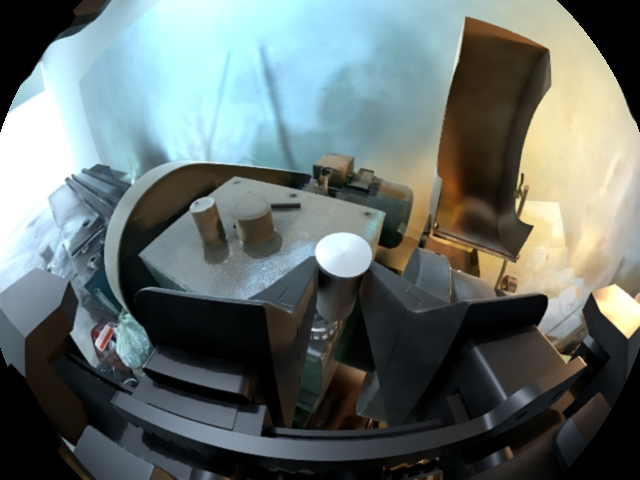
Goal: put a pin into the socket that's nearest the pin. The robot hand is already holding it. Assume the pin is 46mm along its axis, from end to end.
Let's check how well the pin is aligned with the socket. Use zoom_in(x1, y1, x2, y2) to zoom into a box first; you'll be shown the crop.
zoom_in(260, 200, 420, 360)
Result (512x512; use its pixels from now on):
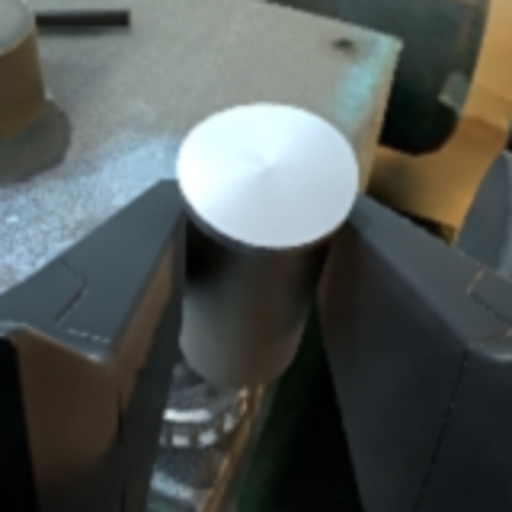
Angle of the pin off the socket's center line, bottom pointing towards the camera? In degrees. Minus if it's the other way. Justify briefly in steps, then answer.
Bottom at (238, 336)
30 mm back along its center line: (256, 240)
If it were straight, that would be at (250, 223)
The difference has a component of 15.7 px closer to the camera
At about 5.72 px/mm, that's 15.7 / 5.72 = 2.7 mm
Its top leans asin(2.7 / 30) = 5° that way, so its bottom points farther from the camera
Final answer: -5
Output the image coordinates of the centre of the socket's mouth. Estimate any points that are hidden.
(183, 362)
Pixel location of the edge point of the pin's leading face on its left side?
(179, 332)
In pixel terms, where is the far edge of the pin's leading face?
(240, 285)
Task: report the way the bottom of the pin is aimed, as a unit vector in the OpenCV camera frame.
[-0.03, 0.66, 0.75]
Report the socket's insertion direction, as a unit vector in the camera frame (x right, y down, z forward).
[-0.01, 0.73, 0.68]
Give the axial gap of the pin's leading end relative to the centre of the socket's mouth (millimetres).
12.2
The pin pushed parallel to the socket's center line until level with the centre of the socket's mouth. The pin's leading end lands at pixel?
(234, 370)
